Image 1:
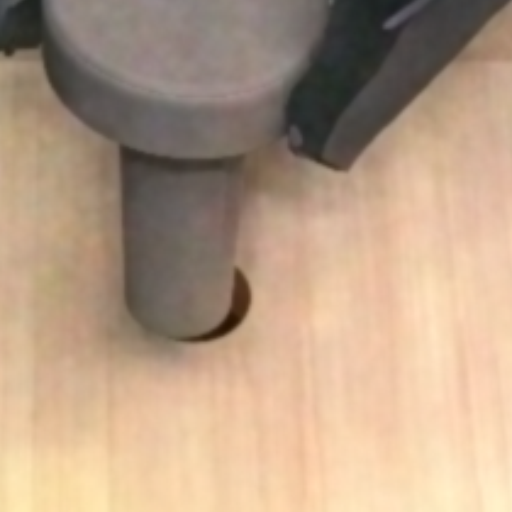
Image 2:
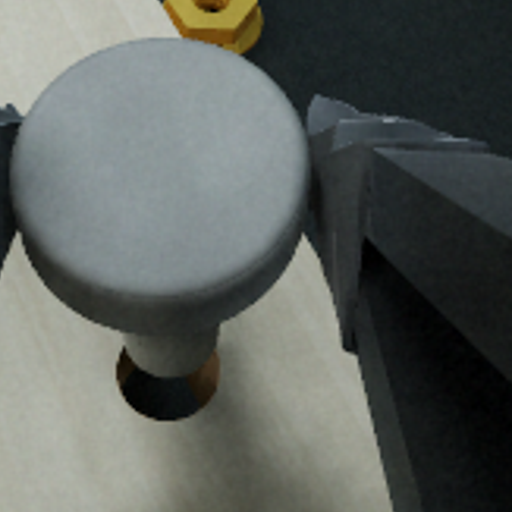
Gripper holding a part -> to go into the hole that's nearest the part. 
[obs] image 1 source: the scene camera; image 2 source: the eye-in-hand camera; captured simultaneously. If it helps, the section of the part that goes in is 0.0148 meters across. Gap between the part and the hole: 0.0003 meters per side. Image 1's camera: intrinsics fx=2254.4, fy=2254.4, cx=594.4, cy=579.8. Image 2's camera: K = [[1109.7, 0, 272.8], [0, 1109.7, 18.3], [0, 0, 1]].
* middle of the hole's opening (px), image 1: (194, 296)
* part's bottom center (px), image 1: (178, 299)
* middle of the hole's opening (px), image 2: (168, 370)
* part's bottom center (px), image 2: (171, 331)
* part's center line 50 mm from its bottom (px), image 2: (162, 176)
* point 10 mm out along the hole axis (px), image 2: (168, 341)
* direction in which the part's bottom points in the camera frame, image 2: [-0.05, 0.58, 0.81]
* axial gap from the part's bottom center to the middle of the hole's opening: 4.4 mm
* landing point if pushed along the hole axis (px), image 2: (170, 343)
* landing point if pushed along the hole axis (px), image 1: (179, 317)

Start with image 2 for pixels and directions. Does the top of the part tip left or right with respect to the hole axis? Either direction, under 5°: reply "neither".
neither

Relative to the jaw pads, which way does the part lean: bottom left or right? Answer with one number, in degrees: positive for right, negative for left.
2

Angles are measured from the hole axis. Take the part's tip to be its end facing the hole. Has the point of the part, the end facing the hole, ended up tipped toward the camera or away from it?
Away from it

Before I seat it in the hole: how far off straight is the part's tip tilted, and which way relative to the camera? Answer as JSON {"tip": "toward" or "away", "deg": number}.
{"tip": "away", "deg": 5}

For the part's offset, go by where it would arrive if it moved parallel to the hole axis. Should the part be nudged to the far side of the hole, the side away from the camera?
No

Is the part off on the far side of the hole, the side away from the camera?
Yes

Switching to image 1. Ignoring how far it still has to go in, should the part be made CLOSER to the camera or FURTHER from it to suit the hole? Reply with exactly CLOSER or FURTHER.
FURTHER

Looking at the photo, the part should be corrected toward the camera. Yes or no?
No
